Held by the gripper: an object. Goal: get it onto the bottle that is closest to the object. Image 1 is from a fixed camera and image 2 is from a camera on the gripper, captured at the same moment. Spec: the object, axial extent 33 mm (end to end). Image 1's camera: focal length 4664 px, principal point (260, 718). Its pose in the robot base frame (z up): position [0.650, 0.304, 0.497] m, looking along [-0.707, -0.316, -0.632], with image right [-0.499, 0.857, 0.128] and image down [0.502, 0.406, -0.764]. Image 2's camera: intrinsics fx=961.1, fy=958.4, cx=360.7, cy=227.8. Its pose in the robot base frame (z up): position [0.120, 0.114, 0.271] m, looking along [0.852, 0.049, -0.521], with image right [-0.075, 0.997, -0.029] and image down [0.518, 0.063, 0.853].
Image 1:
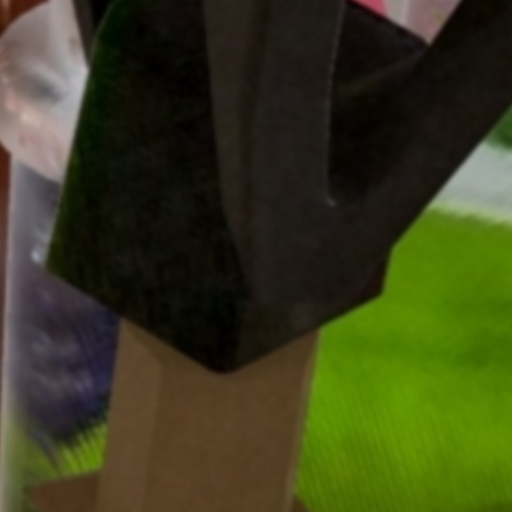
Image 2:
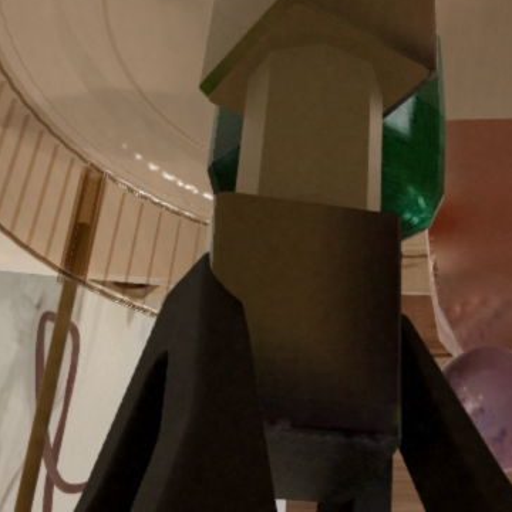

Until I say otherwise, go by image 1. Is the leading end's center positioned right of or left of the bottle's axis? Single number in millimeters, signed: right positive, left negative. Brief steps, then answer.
Leading end at (214, 278), bottle at (222, 322)
Gap along the axis ≈ 5.3 mm
Pushed straight on, it lands at (209, 316)
Its miss has a component of 13.7 px left
Scale that way ≈ 8.71 px/mm
Offset = 13.7 / 8.71 = 1.6 mm
Final answer: -1.6
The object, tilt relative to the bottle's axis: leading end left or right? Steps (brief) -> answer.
Leading end at (214, 278)
10 mm back along its center line: (231, 203)
If it were straight, that would be at (225, 205)
The difference has a component of 5.3 px right
At about 8.86 px/mm, that's 5.3 / 8.86 = 0.6 mm
Its back end leans asin(0.6 / 10) = 3° that way, so its leading end points left
Final answer: left
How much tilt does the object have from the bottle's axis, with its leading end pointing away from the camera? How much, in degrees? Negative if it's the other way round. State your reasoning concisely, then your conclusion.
Leading end at (214, 278)
10 mm back along its center line: (231, 203)
If it were straight, that would be at (225, 205)
The difference has a component of 2.5 px away from the camera
At about 4.86 px/mm, that's 2.5 / 4.86 = 0.5 mm
Its back end leans asin(0.5 / 10) = 3° that way, so its leading end points towards the camera
Final answer: -3
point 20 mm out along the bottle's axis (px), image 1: (244, 176)
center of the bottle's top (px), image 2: (306, 233)
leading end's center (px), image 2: (292, 261)
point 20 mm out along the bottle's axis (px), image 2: (298, 348)
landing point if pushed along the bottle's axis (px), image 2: (294, 232)
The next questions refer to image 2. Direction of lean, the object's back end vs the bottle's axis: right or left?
right
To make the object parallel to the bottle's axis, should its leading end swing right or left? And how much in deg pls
right, 2°
